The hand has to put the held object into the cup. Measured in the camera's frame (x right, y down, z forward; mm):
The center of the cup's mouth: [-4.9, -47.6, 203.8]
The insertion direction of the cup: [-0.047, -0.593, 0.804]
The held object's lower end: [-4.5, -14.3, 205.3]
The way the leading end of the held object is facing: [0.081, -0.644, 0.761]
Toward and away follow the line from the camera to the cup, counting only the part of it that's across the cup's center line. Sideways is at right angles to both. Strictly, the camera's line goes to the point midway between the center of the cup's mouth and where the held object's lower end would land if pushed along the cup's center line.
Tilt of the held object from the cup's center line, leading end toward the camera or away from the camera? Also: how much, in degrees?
toward, 4 deg
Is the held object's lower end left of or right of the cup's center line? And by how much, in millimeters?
left, 1.6 mm
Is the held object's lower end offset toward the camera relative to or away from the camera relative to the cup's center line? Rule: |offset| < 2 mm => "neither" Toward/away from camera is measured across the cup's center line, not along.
away
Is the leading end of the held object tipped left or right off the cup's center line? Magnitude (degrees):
right, 8 deg
